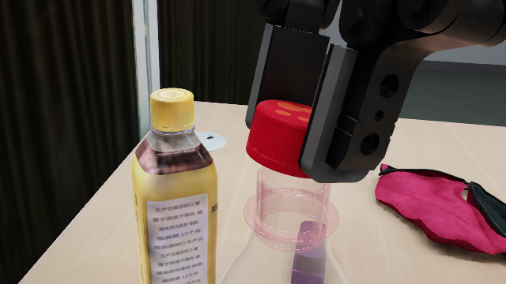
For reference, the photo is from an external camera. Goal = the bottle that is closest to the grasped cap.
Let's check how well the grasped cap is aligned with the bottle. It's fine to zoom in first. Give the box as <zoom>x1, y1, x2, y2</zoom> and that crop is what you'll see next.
<zoom>200, 80, 370, 250</zoom>
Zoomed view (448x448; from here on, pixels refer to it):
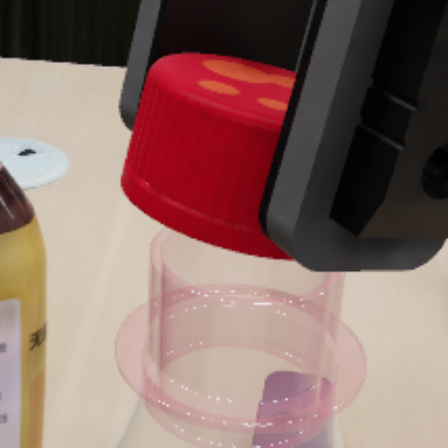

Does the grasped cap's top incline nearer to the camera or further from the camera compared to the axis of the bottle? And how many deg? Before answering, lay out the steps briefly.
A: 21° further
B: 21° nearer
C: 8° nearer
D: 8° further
If it were straight, the grasped cap would be seen about 63° from end-on
It's seen about 71° from end-on
Its top leans 71 - 63 = 8° further from the camera, so its leading end points nearer to the camera
Answer: D

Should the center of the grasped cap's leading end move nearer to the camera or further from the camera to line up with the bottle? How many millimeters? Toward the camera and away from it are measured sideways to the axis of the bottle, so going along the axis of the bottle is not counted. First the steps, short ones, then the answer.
Leading end at (236, 208), bottle at (247, 251)
Gap along the axis ≈ 6.6 mm
Pushed straight on, it lands at (231, 254)
Its miss has a component of 4.5 px nearer to the camera
Scale that way ≈ 3.84 px/mm
Offset = 4.5 / 3.84 = 1.2 mm
Answer: 1.2 mm further

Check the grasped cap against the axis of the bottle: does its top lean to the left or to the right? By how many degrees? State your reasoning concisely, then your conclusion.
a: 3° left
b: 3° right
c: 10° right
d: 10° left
Leading end at (236, 208)
10 mm back along its center line: (257, 133)
If it were straight, that would be at (243, 134)
The difference has a component of 14.0 px to the right
At about 8.38 px/mm, that's 14.0 / 8.38 = 1.7 mm
Its top leans asin(1.7 / 10) = 10° that way, so its leading end points to the left
Answer: c
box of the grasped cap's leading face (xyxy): [120, 162, 352, 262]
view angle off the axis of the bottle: 61°
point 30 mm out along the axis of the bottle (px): (270, 25)
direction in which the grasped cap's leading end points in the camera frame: [-0.23, 0.92, 0.31]
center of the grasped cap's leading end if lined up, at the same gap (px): (252, 205)
